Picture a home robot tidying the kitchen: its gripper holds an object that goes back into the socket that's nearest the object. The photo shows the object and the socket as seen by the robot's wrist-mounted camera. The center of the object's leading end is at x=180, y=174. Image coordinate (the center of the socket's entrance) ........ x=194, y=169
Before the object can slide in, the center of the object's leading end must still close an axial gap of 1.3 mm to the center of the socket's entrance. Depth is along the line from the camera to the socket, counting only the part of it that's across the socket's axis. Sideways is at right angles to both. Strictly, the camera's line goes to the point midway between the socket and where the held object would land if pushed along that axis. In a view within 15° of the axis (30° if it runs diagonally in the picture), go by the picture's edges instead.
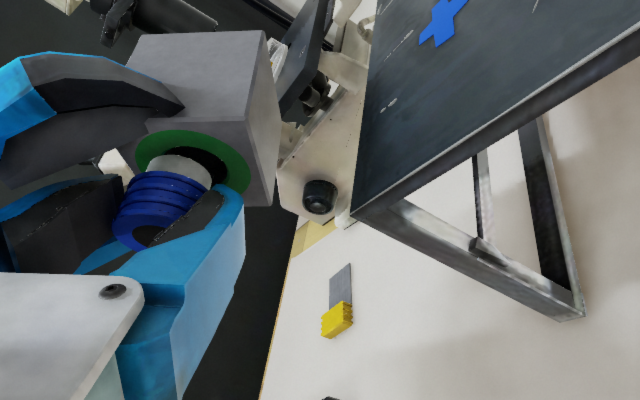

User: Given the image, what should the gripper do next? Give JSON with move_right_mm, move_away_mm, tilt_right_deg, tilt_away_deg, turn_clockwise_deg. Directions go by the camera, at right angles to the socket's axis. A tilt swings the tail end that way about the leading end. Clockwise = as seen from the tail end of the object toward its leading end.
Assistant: {"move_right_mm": 5.8, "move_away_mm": -5.1, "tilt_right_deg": 2, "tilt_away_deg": 0, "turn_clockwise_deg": 0}
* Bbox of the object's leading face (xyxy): [148, 153, 211, 192]
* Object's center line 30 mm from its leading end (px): x=164, y=222
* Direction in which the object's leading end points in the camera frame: [0.05, -0.81, 0.59]
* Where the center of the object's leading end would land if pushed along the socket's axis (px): x=181, y=172
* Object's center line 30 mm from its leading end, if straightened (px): x=166, y=223
